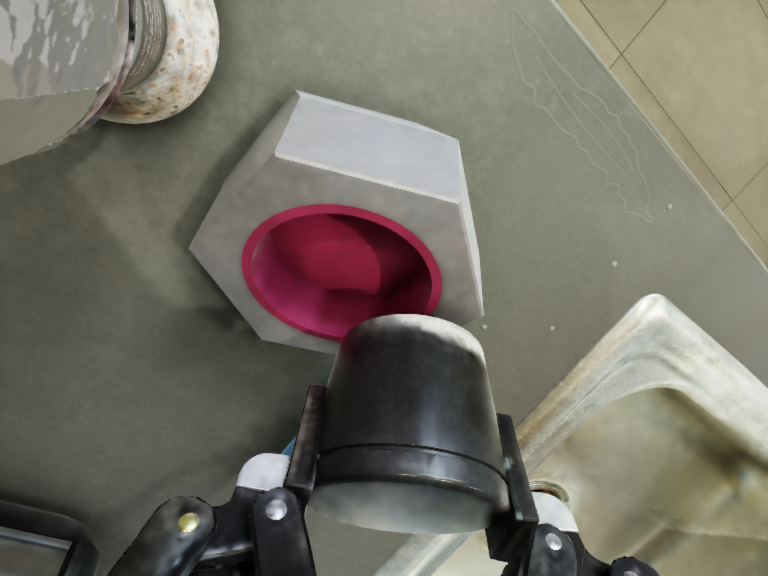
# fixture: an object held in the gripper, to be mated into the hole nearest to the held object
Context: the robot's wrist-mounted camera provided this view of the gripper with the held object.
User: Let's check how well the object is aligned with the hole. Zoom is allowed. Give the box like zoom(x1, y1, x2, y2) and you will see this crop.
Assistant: zoom(130, 100, 570, 540)
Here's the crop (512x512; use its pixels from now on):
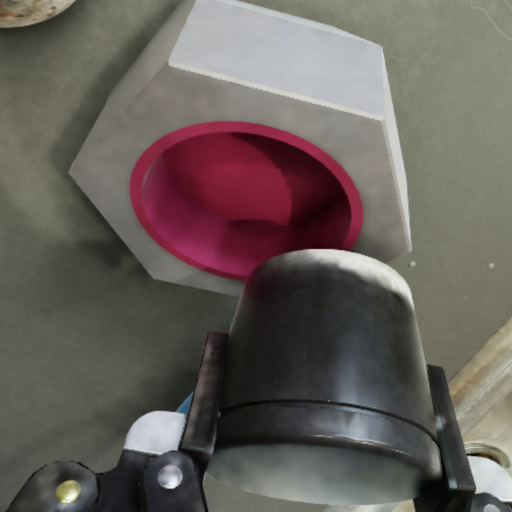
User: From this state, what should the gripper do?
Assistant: Tilt the object's tail end 3 degrees to the near side, pivoting on its leading end. Move the object 26 mm left and 25 mm to the near side. Then push it straight in.
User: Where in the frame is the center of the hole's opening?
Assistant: (246, 214)
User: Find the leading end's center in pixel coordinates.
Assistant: (326, 295)
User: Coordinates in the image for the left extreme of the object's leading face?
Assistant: (244, 284)
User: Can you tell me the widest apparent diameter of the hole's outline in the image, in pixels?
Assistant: 212 px
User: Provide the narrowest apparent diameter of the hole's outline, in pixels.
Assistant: 141 px
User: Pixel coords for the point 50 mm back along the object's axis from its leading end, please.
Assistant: (314, 472)
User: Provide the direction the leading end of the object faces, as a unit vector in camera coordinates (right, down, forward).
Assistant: [0.10, -0.77, 0.63]
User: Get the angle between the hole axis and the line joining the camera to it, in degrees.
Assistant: 49 degrees
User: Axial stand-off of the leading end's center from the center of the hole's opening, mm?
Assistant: 6 mm
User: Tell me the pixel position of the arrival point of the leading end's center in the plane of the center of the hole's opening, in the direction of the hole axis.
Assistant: (327, 279)
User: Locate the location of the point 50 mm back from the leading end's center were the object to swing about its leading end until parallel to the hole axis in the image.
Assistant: (316, 469)
